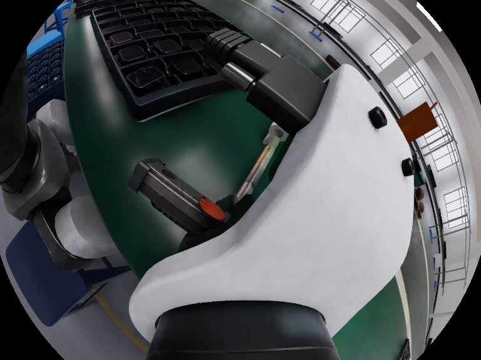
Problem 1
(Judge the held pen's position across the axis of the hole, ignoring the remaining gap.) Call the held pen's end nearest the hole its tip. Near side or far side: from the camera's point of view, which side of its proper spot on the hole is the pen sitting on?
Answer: Near side

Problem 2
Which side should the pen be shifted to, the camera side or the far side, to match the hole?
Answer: The far side, 7.1 mm.

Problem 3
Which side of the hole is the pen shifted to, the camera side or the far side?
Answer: The camera side, 7.1 mm.

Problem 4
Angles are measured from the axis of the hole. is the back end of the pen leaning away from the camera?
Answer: yes

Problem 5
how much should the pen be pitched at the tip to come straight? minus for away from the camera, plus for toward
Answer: -5°
